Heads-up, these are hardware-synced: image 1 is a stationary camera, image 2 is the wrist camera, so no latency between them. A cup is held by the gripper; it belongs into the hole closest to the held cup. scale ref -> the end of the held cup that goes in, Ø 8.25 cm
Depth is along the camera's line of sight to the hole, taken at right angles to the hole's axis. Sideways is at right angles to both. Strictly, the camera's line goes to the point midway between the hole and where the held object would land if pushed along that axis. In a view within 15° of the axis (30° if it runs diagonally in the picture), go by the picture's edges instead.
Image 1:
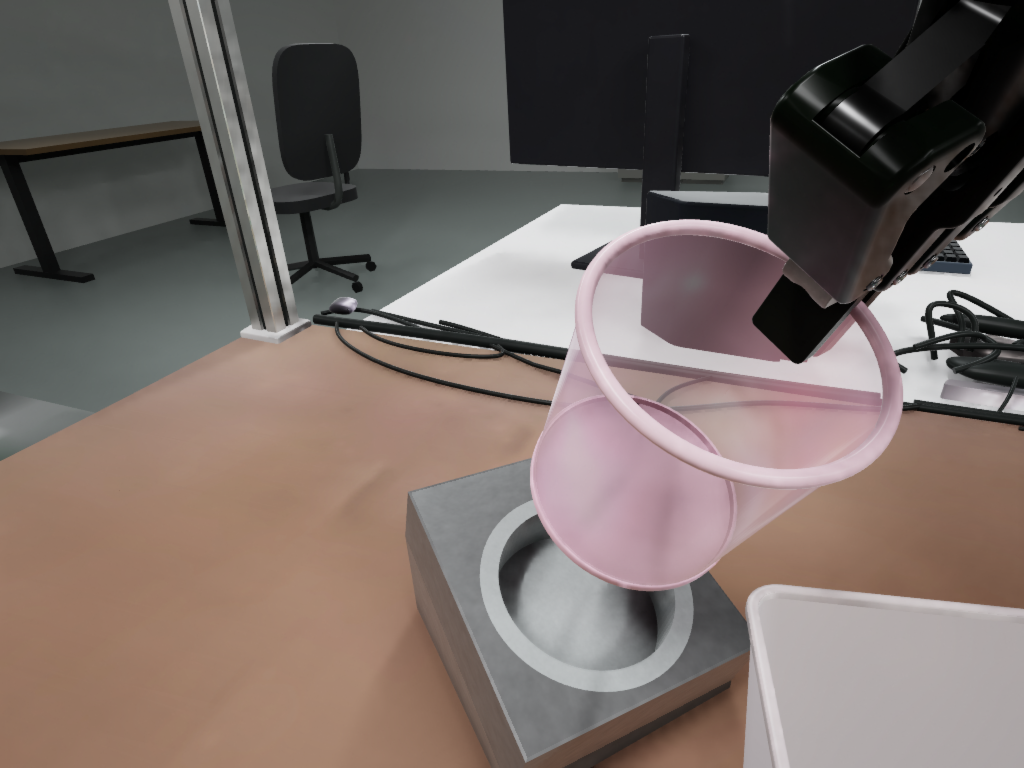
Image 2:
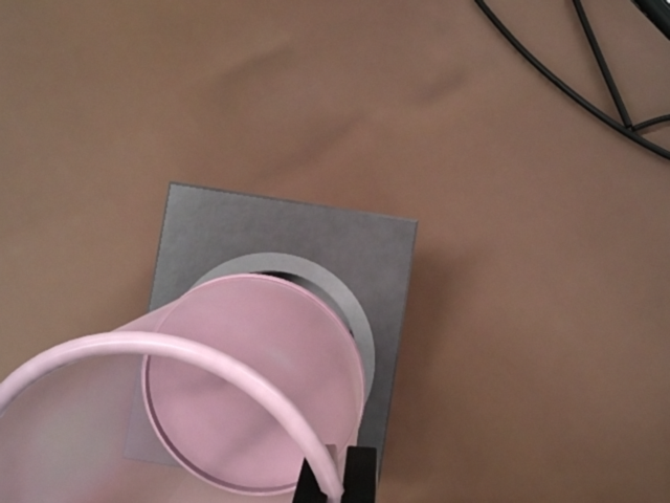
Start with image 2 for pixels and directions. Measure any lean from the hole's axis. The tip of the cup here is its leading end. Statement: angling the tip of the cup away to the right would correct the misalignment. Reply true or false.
false

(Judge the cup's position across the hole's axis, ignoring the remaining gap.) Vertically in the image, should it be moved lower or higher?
Higher

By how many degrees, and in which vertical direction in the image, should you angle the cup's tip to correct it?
11° down

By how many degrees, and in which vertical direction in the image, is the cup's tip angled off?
11° up

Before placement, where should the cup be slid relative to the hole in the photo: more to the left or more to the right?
It should be slid more to the left.

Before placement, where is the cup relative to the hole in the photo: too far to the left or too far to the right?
It's too far to the right.
